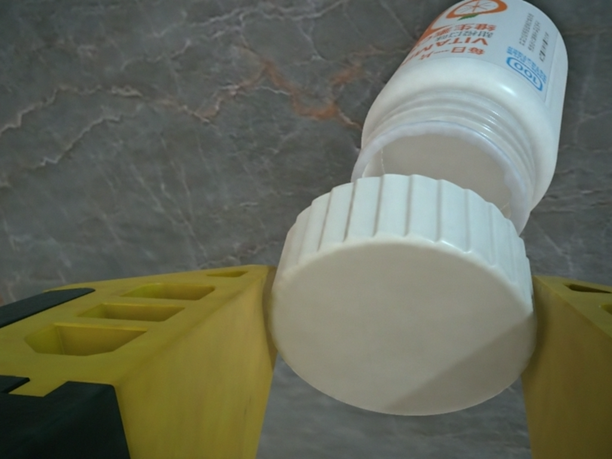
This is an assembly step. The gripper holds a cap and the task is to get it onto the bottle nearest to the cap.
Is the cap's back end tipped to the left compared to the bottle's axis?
no

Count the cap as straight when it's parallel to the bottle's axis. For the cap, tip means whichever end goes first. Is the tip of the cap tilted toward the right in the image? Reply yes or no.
no
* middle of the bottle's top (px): (433, 205)
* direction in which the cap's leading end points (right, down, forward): [0.17, -0.63, 0.76]
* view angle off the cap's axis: 43°
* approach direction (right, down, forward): [0.36, -0.55, 0.75]
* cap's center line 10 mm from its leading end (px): (398, 316)
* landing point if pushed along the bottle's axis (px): (429, 203)
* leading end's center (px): (401, 273)
